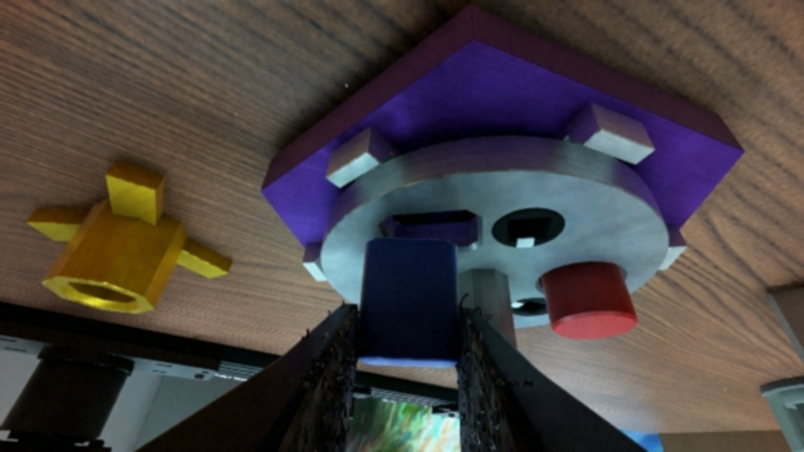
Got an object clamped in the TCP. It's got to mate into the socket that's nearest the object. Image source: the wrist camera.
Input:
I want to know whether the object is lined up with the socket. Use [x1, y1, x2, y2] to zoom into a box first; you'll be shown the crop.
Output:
[220, 120, 500, 400]
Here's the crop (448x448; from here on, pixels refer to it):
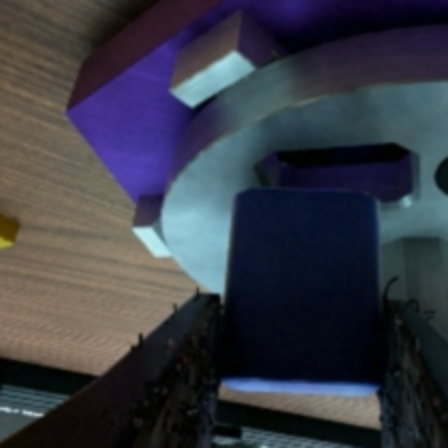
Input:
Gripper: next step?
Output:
Tilt the object's tail end 9° toward the viewer, pivoting on its leading end. Twist it 11° anticlockwise, as seen from its tail end. Shift the object 6.2 mm to the right and 2.7 mm toward the viewer. Then guide it straight in.
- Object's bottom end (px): (305, 207)
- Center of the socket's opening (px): (339, 183)
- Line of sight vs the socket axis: 57°
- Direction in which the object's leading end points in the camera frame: [0.04, -0.90, 0.43]
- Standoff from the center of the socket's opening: 3.8 mm
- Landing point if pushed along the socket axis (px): (306, 190)
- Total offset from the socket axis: 6.7 mm
